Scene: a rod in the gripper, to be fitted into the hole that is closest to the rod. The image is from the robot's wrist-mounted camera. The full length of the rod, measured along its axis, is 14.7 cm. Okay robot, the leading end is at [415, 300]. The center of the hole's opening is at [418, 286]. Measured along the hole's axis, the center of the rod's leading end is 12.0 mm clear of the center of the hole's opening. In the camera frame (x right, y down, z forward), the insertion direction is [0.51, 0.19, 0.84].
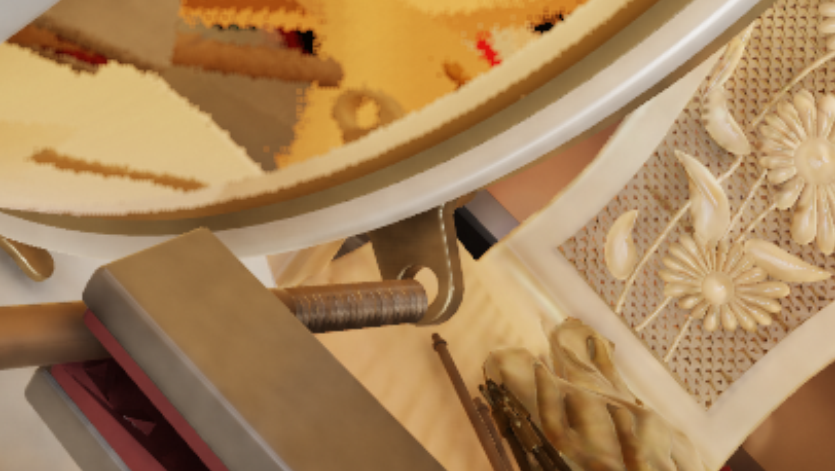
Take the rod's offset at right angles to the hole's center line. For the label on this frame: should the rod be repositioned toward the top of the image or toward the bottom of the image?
Top
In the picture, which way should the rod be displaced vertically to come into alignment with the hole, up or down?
Up
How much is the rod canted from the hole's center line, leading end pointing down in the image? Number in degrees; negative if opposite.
-6
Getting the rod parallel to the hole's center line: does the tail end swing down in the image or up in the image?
up
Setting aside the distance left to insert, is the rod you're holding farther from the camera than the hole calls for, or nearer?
Nearer
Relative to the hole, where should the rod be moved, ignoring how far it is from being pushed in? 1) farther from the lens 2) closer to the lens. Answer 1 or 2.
1
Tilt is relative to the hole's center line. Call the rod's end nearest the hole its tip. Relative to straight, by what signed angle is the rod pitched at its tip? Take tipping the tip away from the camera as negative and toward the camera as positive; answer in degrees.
+13°
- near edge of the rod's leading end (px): [431, 302]
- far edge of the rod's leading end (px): [398, 298]
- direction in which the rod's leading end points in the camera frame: [0.70, 0.08, 0.71]
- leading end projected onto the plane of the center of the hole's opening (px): [452, 302]
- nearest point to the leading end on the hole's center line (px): [379, 283]
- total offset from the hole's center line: 6 mm
